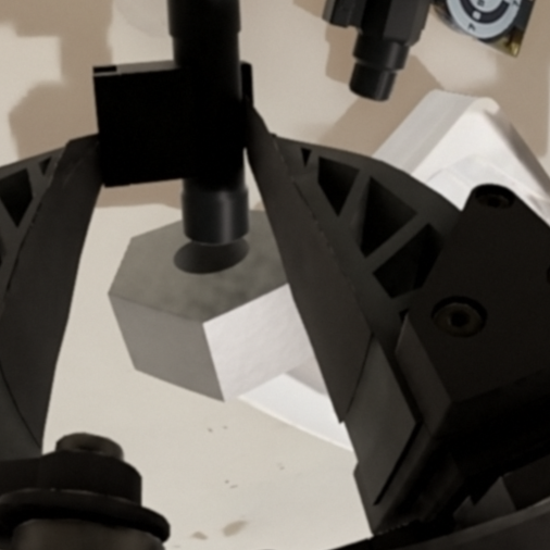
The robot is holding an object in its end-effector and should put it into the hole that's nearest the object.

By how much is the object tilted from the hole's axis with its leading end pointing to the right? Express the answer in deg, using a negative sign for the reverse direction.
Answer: -8
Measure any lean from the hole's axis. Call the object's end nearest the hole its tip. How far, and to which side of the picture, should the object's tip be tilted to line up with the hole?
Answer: 8° to the right
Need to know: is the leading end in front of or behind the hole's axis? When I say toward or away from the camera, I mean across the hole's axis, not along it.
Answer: in front
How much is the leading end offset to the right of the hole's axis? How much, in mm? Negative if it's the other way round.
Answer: 2.7
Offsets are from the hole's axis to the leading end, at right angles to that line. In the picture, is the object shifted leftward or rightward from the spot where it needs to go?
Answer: It's shifted rightward.
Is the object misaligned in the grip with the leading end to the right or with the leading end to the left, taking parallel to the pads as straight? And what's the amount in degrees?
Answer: right, 1°
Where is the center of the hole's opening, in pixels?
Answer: [211, 253]
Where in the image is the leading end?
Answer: [216, 231]
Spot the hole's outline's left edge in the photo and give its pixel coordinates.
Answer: [173, 260]
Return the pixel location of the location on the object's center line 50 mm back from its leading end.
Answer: [205, 39]
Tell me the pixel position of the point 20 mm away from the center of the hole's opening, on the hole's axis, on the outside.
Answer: [196, 189]
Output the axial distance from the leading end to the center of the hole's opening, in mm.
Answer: 9.2 mm
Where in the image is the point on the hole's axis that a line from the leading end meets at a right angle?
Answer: [204, 224]
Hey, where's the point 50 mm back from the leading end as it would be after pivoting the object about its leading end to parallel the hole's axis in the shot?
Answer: [176, 43]
